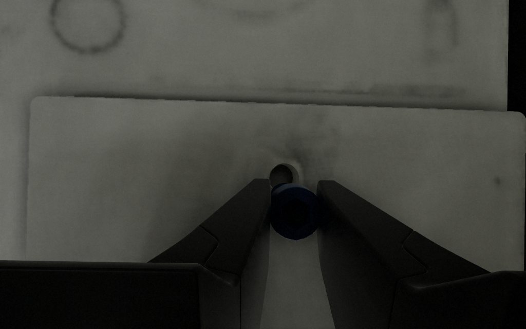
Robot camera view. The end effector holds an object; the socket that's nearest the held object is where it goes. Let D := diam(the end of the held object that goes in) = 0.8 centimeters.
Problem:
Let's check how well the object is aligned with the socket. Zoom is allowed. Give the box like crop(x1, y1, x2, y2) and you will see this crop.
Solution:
crop(230, 160, 340, 270)
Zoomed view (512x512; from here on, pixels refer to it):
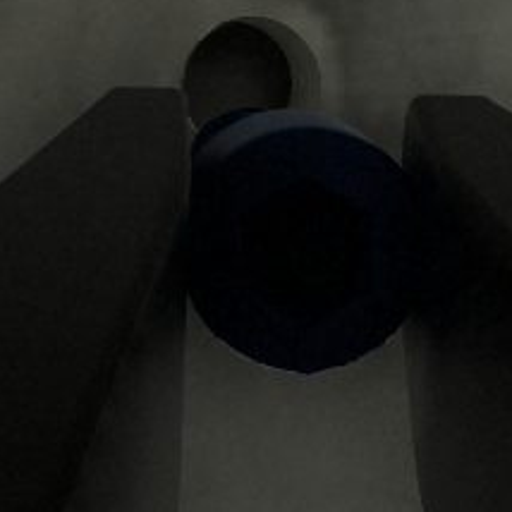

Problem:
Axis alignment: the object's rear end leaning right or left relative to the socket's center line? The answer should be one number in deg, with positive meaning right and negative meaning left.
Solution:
0

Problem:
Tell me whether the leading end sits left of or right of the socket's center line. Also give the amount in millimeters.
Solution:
left, 0.5 mm

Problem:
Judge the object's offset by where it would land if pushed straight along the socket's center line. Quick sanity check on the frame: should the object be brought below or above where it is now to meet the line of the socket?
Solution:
Above

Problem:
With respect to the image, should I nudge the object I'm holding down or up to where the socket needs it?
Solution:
up

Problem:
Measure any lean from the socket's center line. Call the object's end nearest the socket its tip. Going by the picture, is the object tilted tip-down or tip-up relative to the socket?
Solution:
tip-up

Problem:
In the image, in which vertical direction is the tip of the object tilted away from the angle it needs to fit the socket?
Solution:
Up
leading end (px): [247, 170]
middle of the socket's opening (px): [251, 87]
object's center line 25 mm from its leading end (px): [299, 240]
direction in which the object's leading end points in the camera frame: [-0.06, -0.07, 1.00]
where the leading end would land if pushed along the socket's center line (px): [244, 168]
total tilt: 5°
